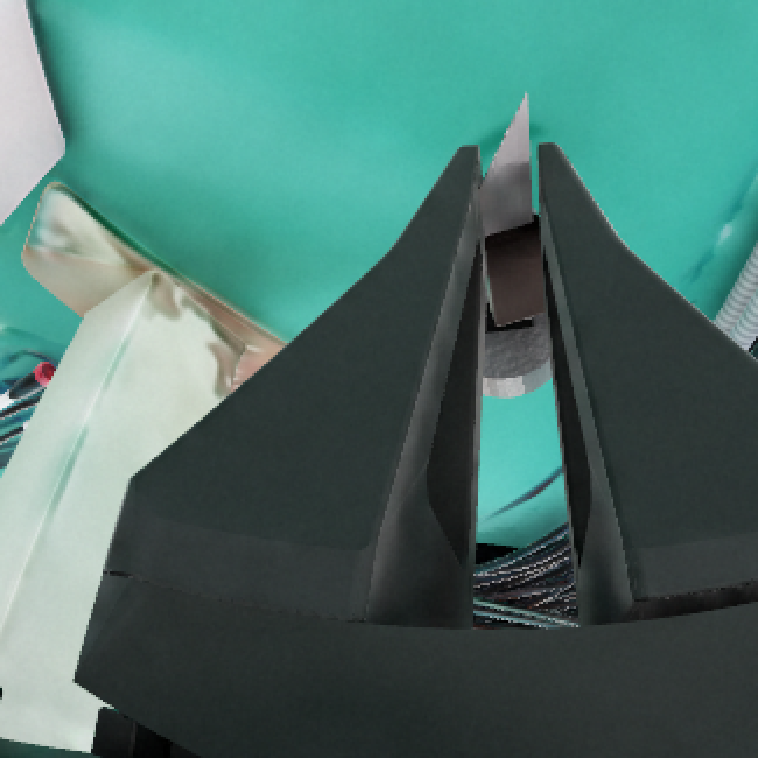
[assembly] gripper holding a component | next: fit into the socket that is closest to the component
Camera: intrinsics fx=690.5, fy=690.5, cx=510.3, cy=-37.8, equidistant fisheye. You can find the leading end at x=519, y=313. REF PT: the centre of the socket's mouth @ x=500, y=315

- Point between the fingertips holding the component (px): x=510, y=172
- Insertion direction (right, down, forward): [0.04, 0.76, 0.64]
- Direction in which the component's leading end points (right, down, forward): [0.05, 0.81, 0.58]
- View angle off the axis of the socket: 20.8°
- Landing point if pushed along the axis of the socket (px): x=519, y=315
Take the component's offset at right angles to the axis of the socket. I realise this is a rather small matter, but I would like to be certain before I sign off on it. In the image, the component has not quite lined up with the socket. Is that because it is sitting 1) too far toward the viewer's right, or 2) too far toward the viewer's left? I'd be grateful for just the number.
1
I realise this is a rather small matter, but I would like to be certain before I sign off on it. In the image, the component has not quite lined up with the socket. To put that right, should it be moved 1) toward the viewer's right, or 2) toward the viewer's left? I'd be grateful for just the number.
2
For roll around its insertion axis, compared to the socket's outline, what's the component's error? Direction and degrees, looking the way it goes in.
Counterclockwise 10.7°
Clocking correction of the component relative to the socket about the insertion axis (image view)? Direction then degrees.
CW 10.7 deg
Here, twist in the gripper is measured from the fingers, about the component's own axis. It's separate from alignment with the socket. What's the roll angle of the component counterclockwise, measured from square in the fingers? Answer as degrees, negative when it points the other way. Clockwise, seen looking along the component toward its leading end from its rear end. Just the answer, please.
+16.7
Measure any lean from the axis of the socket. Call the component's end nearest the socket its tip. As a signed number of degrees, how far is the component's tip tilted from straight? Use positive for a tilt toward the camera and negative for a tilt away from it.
+4.8°
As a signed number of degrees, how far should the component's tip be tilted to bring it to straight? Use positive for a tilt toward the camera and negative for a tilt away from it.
-4.8°
